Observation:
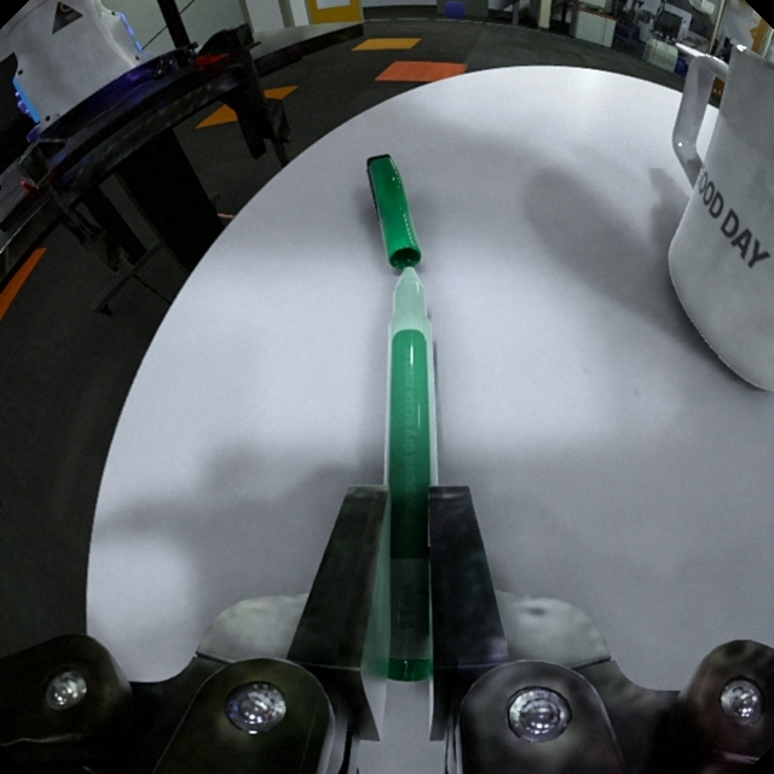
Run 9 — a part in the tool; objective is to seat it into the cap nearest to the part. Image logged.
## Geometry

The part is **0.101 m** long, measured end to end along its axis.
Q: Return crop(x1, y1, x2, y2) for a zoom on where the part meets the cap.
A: crop(330, 230, 460, 360)
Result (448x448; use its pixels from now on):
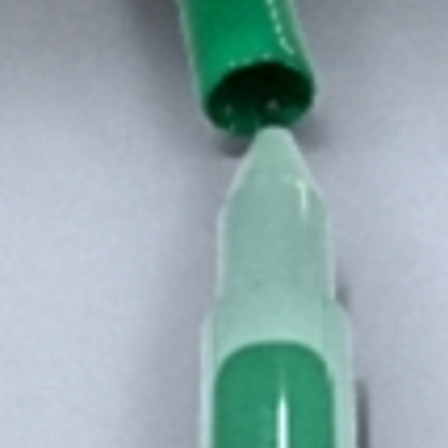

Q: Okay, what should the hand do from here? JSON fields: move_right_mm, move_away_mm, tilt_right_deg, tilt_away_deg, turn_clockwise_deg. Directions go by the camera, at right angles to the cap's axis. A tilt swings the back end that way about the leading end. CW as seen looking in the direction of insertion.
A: {"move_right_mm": -1.0, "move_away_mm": 2.8, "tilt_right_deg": 9, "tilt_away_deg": 8, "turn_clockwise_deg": 0}
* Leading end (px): (272, 100)
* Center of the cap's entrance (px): (259, 98)
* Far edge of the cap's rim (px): (268, 131)
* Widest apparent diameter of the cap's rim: 103 px
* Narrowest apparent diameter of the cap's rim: 69 px
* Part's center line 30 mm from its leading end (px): (277, 386)
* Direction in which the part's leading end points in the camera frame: [0.02, -0.87, 0.49]
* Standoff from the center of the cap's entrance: 3.1 mm
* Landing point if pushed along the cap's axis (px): (264, 74)
